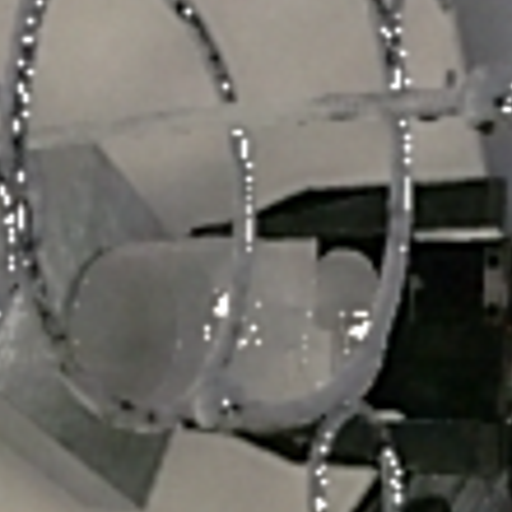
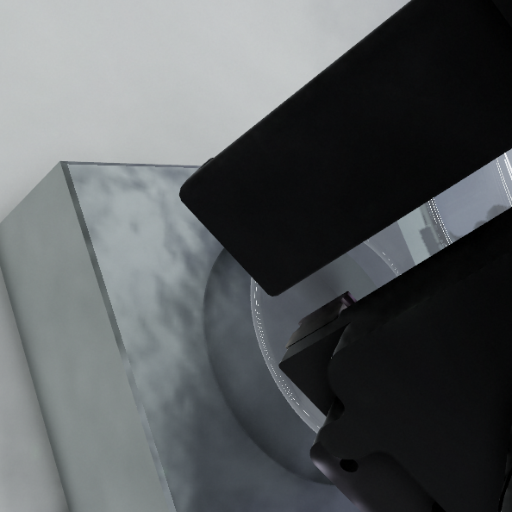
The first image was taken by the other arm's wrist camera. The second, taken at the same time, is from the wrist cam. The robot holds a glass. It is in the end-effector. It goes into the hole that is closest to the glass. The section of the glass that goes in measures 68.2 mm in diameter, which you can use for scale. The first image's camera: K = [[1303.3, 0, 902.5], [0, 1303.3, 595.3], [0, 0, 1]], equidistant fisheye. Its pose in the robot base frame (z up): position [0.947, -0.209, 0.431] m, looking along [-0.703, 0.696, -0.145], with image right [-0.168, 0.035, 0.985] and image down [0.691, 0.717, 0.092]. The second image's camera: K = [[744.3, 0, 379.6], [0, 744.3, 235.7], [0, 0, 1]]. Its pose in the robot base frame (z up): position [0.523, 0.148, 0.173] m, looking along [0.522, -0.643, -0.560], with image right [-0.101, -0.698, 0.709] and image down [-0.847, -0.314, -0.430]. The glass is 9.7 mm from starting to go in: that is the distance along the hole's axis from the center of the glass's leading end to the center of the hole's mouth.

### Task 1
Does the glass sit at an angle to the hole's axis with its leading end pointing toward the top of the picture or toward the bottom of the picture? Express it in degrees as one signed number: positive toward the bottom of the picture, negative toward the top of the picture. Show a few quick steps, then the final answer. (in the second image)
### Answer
Leading end at (352, 330)
10 mm back along its center line: (379, 316)
If it were straight, that would be at (379, 316)
The difference has a component of 0.2 px toward the top of the picture
At about 3.92 px/mm, that's 0.2 / 3.92 = 0.1 mm
Its tail end leans asin(0.1 / 10) = 1° that way, so its leading end points toward the bottom of the picture
So: 1
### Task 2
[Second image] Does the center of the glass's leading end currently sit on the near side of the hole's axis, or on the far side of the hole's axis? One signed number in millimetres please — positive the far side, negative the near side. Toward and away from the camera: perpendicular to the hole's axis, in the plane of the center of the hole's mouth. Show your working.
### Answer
The second image: leading end at (352, 330), hole at (318, 345)
The first image: leading end at (128, 328), hole at (116, 334)
Let g be the gap along the axis, d the offset away from the second image's camera, and s the offset downward in the second image
s ≈ 0.7 mm
In the second image it looks 9.7 mm out along the axis: 0.74 g + 0.67 d = 9.7
In the first image it looks 4.9 mm out along the axis: 0.72 g - 0.63 d + 0.27 s = 4.9
Solving: g = 9.8 mm, d = 3.7 mm
So: 3.7
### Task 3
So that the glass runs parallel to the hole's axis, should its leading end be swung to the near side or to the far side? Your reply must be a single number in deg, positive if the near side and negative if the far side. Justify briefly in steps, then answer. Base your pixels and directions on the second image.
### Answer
If it were straight, the glass would be seen about 51° from end-on
It's seen about 52° from end-on
Its tail end leans 52 - 51 = 1° to the far side, so its leading end points to the near side
So: -1
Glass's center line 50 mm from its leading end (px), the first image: (217, 327)
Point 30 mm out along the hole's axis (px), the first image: (168, 333)
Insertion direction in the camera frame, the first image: [-0.99, -0.09, 0.15]
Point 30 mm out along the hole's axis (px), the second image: (399, 303)
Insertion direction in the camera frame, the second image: [-0.71, 0.43, 0.56]
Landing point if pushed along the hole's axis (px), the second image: (328, 343)
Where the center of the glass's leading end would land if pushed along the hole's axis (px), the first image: (112, 328)
